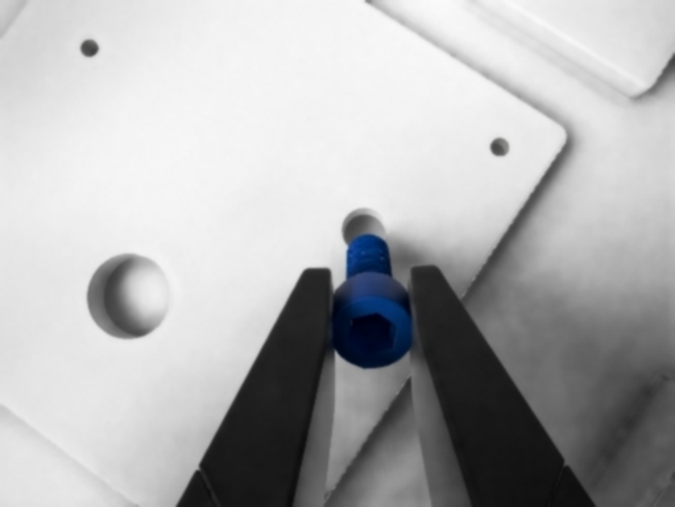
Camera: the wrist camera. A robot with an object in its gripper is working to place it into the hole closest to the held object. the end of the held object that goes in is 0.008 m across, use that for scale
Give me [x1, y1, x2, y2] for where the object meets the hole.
[210, 130, 440, 360]
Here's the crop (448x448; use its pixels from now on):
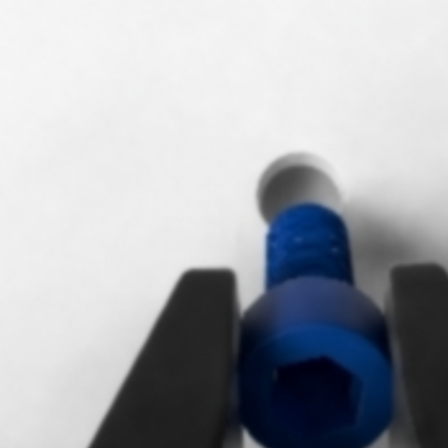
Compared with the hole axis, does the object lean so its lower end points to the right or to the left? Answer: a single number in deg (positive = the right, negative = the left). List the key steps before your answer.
Lower end at (307, 238)
20 mm back along its center line: (312, 343)
If it were straight, that would be at (308, 220)
The difference has a component of 4.5 px to the right
At about 12.39 px/mm, that's 4.5 / 12.39 = 0.4 mm
Its back end leans asin(0.4 / 20) = 1° that way, so its lower end points to the left
Answer: -1
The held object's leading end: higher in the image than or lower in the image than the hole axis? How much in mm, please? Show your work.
Lower end at (307, 238), hole at (301, 195)
Gap along the axis ≈ 5.4 mm
Pushed straight in, it lands at (306, 242)
Its miss has a component of 47.3 px toward the bottom of the picture
Scale that way ≈ 9.66 px/mm
Offset = 47.3 / 9.66 = 4.9 mm
Answer: 4.9 mm lower
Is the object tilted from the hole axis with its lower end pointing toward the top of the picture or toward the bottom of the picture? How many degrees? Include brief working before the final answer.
Lower end at (307, 238)
20 mm back along its center line: (312, 343)
If it were straight, that would be at (308, 220)
The difference has a component of 121.6 px toward the bottom of the picture
At about 12.38 px/mm, that's 121.6 / 12.38 = 9.8 mm
Its back end leans asin(9.8 / 20) = 29° that way, so its lower end points toward the top of the picture
Answer: 29 deg up
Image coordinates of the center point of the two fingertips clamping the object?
(300, 304)
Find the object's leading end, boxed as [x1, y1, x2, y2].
[265, 200, 348, 275]
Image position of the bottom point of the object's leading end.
(306, 275)
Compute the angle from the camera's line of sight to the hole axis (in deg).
6
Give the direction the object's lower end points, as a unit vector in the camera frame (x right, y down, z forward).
[0.03, -0.43, 0.90]
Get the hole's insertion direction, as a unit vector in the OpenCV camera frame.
[0.05, 0.07, 1.00]
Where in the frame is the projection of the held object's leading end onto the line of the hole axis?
(301, 189)
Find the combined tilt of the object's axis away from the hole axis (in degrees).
29
